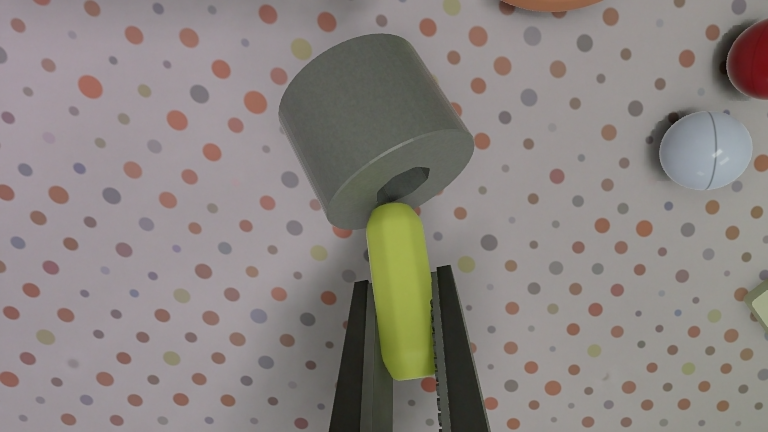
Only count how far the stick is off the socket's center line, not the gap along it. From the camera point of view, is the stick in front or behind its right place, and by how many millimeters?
Behind, 5 mm
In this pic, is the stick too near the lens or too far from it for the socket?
Too far
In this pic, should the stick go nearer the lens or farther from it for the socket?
Nearer
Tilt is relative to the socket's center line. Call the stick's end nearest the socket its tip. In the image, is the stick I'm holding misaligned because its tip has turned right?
Yes
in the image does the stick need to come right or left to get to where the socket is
right
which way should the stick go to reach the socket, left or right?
right
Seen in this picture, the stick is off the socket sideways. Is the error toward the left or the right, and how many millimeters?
Toward the left, 7 mm
